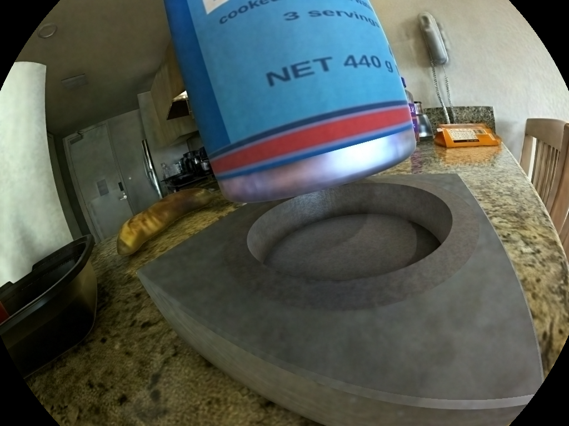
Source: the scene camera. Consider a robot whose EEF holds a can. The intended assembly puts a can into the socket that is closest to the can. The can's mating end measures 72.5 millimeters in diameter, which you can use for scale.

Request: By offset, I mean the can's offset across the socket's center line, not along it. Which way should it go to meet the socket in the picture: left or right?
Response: Right
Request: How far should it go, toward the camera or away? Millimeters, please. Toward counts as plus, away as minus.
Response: +7 mm
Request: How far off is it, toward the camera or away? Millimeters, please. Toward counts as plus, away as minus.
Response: -7 mm
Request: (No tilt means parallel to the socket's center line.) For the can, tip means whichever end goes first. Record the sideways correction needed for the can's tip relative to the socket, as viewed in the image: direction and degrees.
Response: Left, 4°
